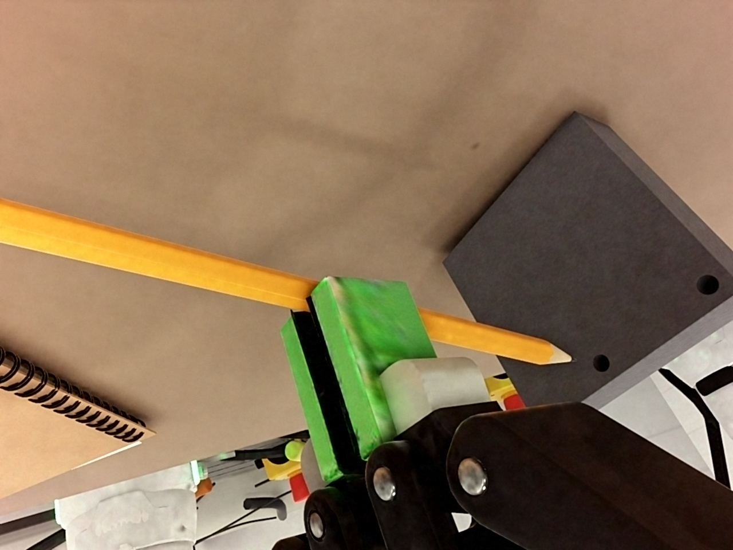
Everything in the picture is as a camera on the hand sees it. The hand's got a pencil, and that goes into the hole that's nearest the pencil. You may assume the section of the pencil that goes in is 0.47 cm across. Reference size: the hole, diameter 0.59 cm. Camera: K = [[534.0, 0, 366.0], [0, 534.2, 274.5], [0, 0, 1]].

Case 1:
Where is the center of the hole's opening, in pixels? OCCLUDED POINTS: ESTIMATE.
(601, 363)
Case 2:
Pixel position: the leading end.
(577, 360)
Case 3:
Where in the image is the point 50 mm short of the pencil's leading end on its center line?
(456, 331)
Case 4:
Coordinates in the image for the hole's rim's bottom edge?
(602, 372)
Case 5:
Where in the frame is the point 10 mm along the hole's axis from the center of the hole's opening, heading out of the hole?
(585, 364)
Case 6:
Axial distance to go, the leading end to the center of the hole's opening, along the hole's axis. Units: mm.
21.1 mm
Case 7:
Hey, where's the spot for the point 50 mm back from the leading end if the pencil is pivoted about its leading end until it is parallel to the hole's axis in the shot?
(469, 367)
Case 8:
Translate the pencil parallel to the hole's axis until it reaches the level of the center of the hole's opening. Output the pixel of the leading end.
(611, 358)
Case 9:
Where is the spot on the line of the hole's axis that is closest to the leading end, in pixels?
(566, 365)
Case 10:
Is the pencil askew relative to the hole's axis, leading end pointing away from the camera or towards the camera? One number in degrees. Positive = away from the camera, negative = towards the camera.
-5
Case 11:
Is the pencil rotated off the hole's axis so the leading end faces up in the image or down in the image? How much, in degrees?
Down, 11 deg
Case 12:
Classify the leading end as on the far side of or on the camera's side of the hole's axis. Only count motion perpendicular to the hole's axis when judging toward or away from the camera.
Camera's side
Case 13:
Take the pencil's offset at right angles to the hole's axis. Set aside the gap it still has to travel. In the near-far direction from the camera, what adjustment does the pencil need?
Move it farther from the camera.
